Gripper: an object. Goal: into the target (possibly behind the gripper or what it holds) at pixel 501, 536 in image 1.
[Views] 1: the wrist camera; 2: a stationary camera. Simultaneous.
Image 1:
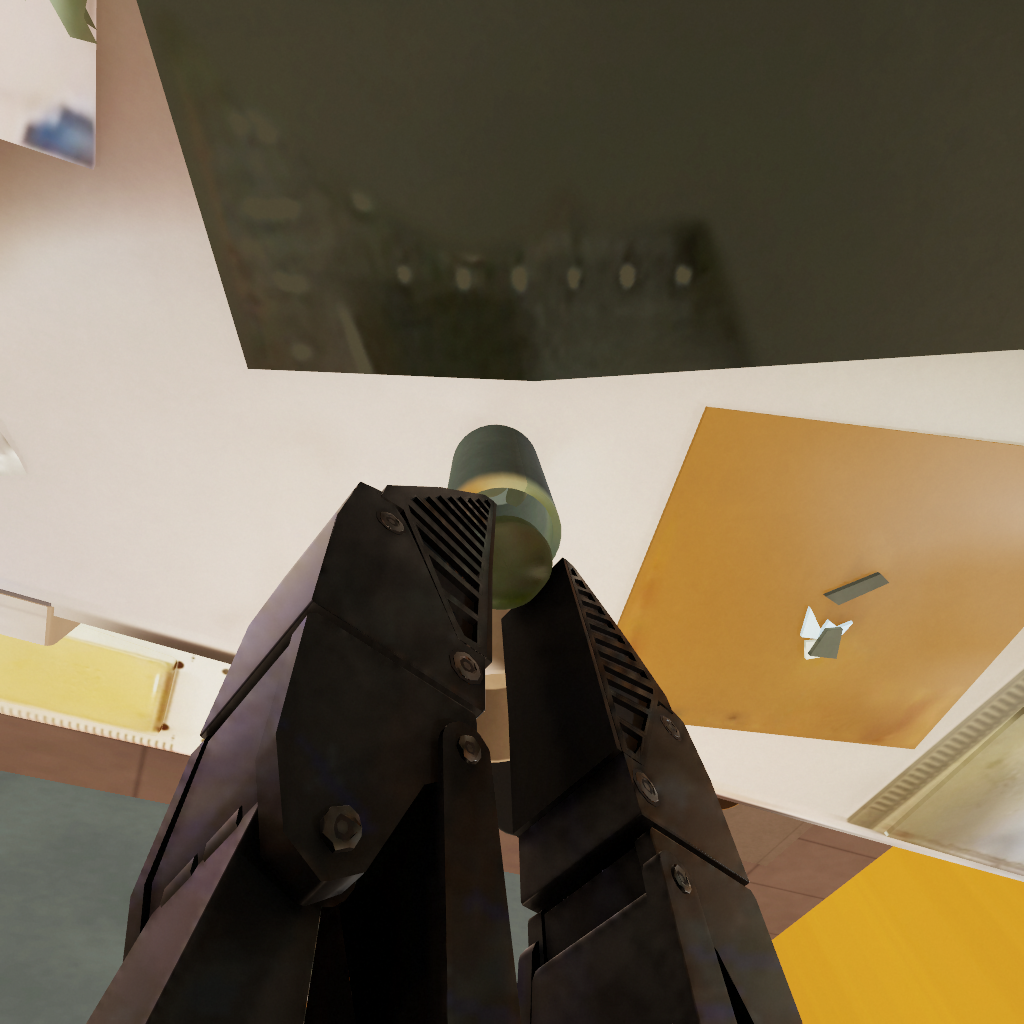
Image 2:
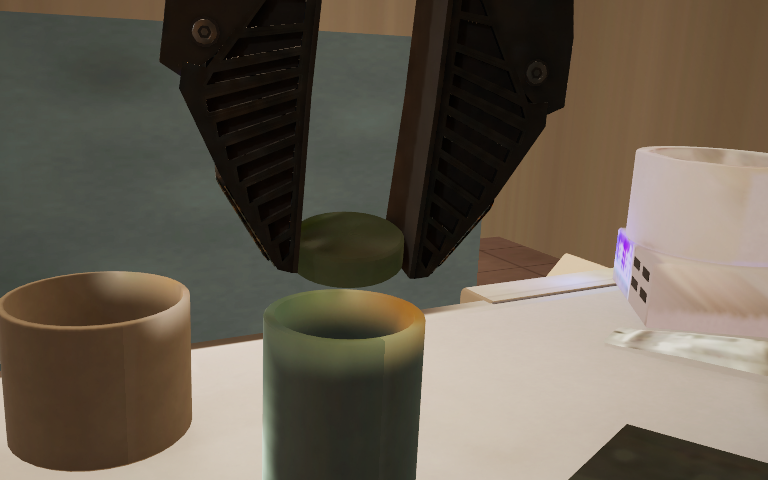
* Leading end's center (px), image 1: [502, 558]
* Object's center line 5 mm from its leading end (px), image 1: [506, 565]
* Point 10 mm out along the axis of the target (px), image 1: [502, 553]
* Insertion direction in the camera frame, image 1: [-0.06, -0.42, 0.90]
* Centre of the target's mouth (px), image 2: [344, 313]
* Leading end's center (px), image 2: [346, 260]
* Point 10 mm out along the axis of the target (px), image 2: [346, 272]
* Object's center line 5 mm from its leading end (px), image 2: [347, 241]
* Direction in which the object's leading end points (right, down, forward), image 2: [-0.05, 0.90, 0.44]
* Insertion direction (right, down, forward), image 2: [-0.05, 0.97, 0.24]
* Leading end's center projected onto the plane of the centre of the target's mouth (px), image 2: [344, 313]
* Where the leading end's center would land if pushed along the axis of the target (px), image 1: [500, 537]
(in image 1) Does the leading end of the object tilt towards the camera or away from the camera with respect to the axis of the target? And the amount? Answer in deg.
Away, 7°
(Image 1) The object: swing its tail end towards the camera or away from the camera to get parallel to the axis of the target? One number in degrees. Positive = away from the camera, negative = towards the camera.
7
